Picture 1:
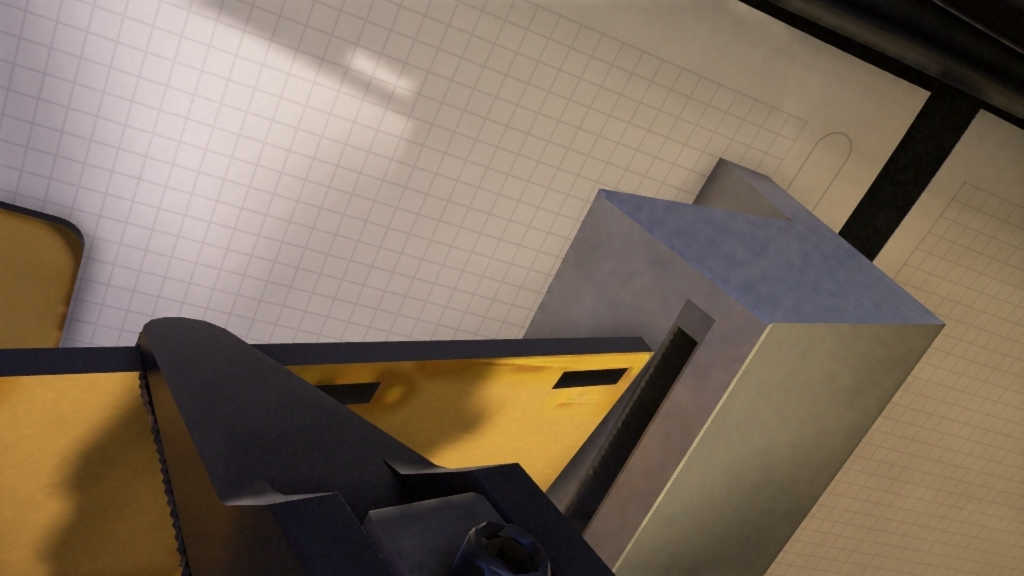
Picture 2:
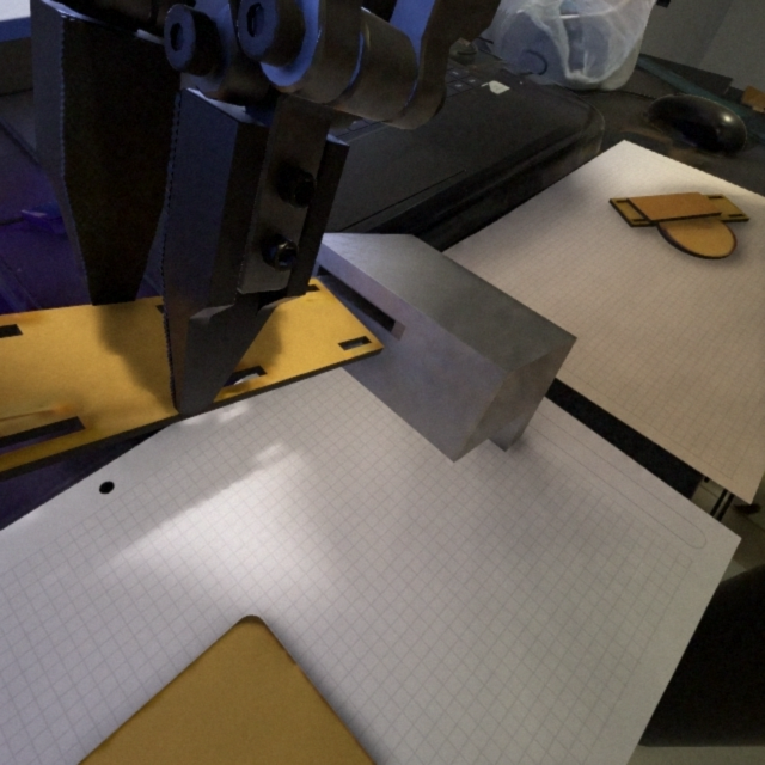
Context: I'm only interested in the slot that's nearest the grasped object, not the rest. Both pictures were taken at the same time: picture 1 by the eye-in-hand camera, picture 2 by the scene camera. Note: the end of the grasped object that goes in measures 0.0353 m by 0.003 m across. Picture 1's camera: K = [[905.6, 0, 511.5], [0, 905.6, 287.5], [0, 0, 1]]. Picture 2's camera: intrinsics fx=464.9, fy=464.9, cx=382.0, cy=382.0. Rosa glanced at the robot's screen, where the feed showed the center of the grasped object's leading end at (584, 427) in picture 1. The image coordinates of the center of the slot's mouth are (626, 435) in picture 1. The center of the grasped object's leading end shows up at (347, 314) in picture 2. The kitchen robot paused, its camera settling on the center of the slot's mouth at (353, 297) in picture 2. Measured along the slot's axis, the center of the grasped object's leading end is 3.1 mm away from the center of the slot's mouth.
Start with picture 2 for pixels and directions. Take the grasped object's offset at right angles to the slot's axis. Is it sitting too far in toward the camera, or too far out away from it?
Too far out away from it
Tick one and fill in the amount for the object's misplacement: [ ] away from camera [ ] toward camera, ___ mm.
Away from camera, 1.1 mm
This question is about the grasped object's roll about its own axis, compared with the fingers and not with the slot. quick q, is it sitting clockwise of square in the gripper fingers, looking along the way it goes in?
yes
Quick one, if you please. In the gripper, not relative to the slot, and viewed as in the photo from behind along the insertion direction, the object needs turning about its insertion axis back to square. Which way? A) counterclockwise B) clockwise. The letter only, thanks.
A
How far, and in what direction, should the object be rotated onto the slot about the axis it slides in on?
9 degrees counterclockwise
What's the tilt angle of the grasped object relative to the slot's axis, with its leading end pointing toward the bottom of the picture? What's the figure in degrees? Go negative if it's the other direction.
-2
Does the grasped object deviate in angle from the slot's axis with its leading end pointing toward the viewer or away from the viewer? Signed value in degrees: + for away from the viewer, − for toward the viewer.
0
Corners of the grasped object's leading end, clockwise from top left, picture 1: (644, 336), (657, 351), (531, 509), (521, 494)
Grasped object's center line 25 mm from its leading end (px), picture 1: (455, 443)
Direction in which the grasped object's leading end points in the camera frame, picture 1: [0.72, 0.02, 0.69]
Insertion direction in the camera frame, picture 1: [0.70, 0.03, 0.71]
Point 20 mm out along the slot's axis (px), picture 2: (309, 303)
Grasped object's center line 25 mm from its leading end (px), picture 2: (290, 327)
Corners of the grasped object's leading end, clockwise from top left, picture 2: (316, 277), (384, 346), (380, 353), (313, 284)
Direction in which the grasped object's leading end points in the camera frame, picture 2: [0.61, -0.26, 0.75]
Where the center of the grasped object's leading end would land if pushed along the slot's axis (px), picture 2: (354, 313)
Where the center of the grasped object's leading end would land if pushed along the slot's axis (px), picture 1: (598, 426)
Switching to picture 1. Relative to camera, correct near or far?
Near
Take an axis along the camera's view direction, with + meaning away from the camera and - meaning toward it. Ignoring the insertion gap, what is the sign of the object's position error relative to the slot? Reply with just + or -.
+
